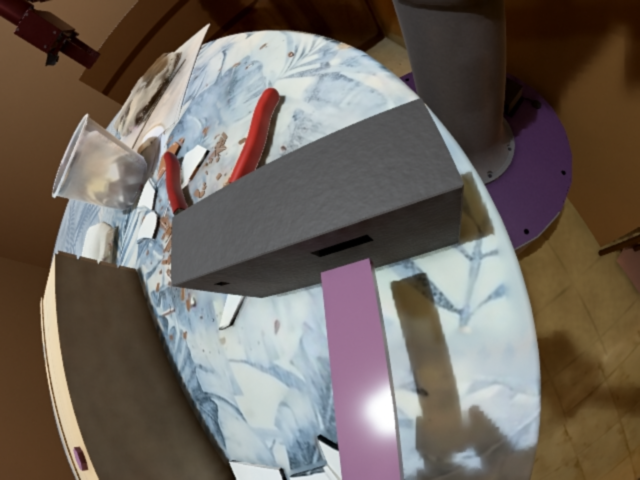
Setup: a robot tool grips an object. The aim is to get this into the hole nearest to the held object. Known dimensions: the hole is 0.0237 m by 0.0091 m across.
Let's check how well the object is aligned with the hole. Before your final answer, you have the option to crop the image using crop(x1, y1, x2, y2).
crop(210, 180, 510, 480)
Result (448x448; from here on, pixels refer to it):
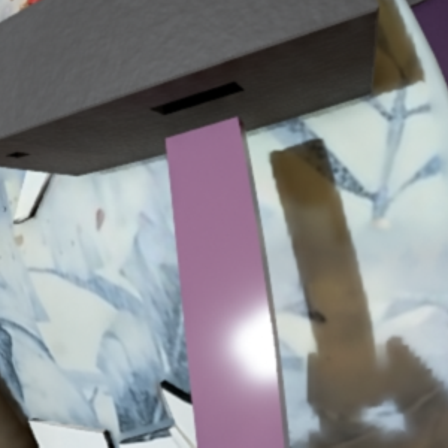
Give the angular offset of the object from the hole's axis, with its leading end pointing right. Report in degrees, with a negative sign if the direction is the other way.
3.0
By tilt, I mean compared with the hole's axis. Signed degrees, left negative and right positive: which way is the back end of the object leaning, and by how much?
-3.0°
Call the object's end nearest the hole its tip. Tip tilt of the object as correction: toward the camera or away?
As correction, the tip should be tilted 10.4° toward the camera.
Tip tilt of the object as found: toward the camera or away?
As found, the tip is tilted 10.4° away from the camera.
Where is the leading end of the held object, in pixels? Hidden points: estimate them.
(204, 131)
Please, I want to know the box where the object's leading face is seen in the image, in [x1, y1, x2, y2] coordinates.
[165, 116, 244, 144]
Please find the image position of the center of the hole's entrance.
(197, 99)
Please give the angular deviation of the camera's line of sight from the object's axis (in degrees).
66.7
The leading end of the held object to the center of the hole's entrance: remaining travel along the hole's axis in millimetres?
9 mm
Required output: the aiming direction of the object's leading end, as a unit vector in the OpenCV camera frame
[-0.09, -0.86, 0.50]
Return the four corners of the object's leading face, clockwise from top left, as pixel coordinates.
(165, 138), (237, 116), (244, 123), (174, 144)
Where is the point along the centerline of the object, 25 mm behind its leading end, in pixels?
(217, 229)
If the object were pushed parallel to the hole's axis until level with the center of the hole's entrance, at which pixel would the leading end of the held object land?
(197, 98)
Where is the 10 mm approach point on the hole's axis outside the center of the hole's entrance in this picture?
(204, 136)
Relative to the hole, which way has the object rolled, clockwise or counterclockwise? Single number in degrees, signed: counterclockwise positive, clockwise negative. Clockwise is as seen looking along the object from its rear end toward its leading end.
0.2
